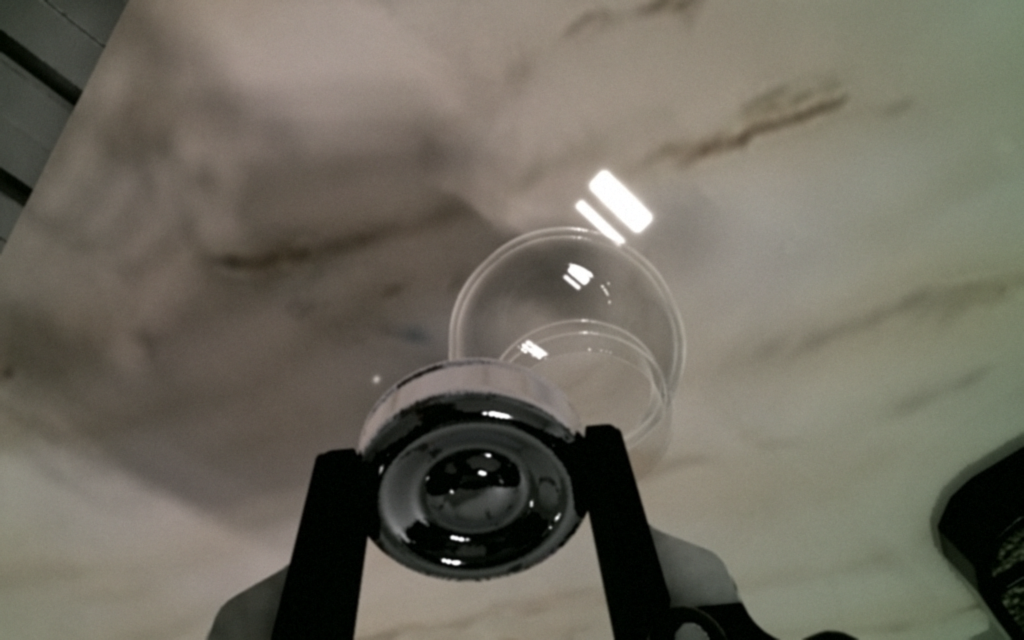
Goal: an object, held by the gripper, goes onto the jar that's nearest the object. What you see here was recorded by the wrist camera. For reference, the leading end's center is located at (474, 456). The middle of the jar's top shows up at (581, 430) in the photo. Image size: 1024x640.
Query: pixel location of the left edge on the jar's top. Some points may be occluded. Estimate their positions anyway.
(486, 434)
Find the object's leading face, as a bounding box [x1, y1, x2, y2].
[359, 356, 585, 540]
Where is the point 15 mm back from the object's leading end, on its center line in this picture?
(475, 502)
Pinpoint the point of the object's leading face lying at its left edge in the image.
(360, 466)
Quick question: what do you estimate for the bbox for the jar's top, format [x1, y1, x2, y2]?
[488, 346, 675, 502]
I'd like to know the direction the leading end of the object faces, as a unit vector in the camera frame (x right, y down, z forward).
[-0.08, -0.41, 0.91]
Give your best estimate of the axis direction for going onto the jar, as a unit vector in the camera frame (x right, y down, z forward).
[0.00, -0.40, 0.92]
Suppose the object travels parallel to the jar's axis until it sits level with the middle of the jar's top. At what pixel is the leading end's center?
(477, 430)
